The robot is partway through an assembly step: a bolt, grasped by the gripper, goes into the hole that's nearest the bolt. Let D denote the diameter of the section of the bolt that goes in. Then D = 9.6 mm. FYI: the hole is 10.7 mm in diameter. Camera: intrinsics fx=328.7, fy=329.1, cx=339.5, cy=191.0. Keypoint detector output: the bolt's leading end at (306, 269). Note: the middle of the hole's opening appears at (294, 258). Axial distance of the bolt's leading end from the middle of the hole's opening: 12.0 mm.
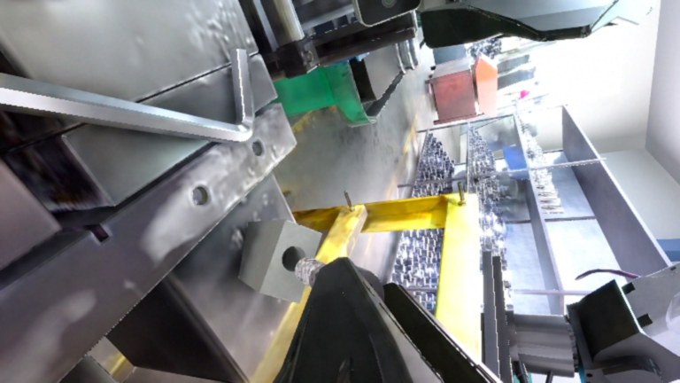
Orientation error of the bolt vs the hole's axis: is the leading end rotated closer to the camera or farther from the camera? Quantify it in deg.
2 degrees farther
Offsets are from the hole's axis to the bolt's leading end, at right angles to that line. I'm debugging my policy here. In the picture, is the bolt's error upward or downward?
Downward
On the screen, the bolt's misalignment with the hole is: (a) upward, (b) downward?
(b) downward
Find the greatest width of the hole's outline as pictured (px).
26
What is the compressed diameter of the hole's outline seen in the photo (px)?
23
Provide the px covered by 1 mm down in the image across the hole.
2.4
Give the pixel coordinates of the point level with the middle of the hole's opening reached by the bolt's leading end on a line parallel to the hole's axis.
(295, 266)
